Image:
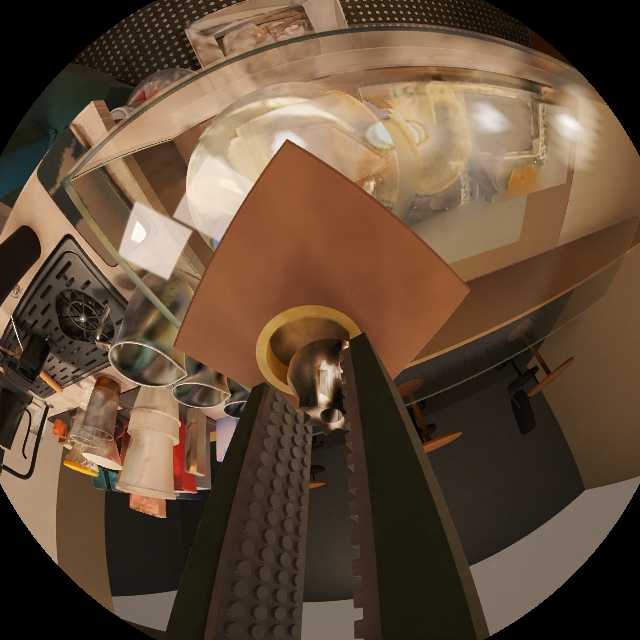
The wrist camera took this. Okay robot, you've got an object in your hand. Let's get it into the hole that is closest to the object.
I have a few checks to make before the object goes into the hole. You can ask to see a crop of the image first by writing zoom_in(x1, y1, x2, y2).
zoom_in(220, 280, 420, 480)
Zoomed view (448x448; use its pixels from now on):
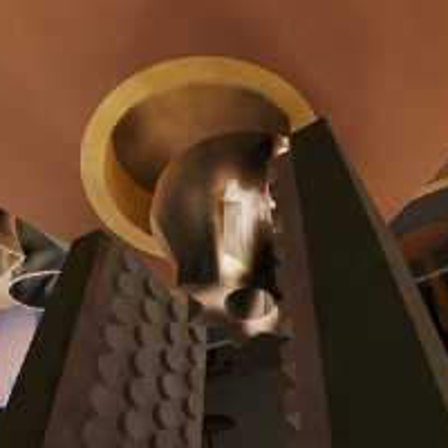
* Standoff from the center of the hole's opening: 4.2 mm
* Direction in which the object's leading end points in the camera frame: [0.02, -0.43, 0.90]
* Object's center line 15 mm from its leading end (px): (248, 286)
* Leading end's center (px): (246, 212)
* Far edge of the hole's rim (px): (215, 246)
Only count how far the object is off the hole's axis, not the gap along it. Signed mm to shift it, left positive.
5.4 mm
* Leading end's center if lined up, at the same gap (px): (205, 188)
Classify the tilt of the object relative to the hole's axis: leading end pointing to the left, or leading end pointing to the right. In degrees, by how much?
Right, 5°
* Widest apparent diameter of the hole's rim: 201 px
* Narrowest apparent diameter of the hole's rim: 166 px
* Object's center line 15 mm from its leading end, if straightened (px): (259, 286)
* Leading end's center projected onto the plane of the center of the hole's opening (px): (243, 195)
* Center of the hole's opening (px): (203, 171)
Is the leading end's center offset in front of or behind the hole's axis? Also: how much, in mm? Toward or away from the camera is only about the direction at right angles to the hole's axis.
Behind, 5.1 mm
